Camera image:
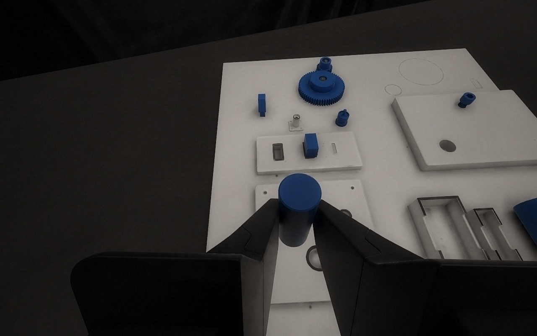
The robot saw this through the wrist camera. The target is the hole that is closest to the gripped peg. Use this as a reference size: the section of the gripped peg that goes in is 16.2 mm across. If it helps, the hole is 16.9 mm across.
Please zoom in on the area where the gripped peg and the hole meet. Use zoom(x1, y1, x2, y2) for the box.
zoom(230, 180, 350, 300)
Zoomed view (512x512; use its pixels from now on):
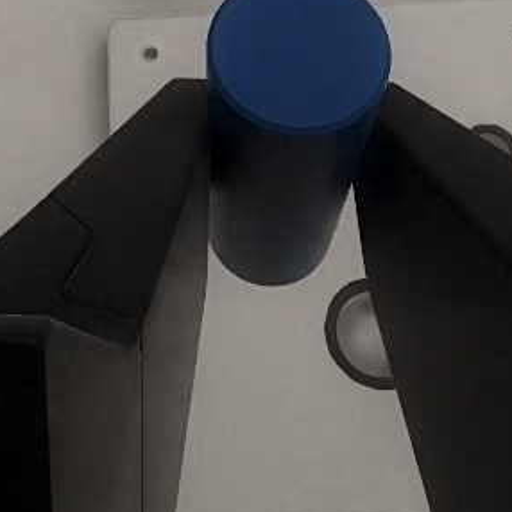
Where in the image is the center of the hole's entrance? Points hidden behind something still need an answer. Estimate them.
[377, 332]
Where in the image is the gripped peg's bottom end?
[269, 223]
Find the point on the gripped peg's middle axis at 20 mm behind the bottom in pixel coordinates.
[277, 167]
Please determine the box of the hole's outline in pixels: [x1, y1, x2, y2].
[336, 290, 419, 376]
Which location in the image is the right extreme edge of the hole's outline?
[419, 332]
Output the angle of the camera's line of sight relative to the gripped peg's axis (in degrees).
18 deg
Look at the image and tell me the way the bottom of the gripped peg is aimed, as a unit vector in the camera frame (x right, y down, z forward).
[0.04, 0.54, 0.84]
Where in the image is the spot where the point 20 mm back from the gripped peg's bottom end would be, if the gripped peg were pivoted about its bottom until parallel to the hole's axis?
[277, 170]
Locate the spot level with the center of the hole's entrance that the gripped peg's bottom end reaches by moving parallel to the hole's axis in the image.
[247, 356]
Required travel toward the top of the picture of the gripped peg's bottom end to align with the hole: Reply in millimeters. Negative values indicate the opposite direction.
4
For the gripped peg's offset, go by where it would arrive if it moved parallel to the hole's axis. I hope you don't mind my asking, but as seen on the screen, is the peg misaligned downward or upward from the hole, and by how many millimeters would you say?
Downward, 4 mm
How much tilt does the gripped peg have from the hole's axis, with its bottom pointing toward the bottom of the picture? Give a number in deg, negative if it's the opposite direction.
1
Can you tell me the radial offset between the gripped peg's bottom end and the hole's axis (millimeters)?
28 mm
